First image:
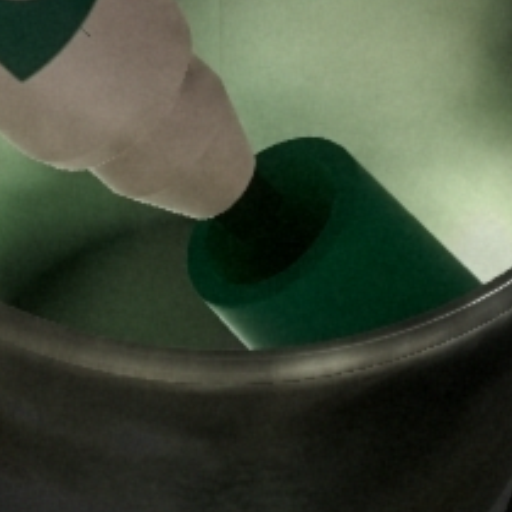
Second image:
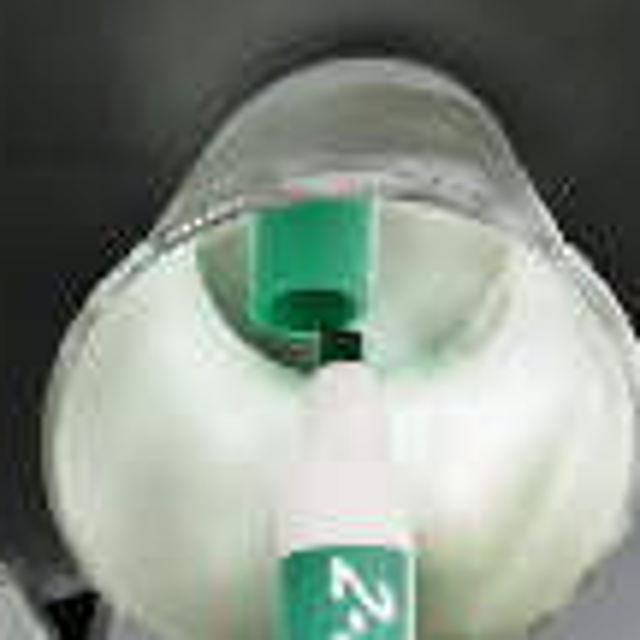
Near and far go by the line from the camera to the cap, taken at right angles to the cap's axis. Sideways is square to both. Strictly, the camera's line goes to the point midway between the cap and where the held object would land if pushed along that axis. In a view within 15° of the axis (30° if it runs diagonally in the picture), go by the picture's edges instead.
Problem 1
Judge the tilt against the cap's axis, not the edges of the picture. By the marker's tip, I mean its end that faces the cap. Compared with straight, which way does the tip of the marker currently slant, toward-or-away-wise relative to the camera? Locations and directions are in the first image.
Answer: Toward the camera
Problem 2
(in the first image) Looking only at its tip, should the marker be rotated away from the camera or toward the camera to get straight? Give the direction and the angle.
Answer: Away from the camera, 2°
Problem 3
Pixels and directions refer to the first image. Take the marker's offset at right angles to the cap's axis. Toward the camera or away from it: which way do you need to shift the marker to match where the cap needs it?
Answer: Away
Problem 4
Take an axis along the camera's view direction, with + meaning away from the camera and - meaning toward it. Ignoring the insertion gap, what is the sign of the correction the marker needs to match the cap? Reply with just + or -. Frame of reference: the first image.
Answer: +
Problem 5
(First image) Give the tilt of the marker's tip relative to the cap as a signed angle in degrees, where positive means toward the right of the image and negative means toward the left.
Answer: +3°
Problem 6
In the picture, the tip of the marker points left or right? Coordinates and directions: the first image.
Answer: right
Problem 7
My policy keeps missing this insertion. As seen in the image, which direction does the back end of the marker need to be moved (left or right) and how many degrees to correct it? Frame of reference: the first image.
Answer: Right, 3 degrees
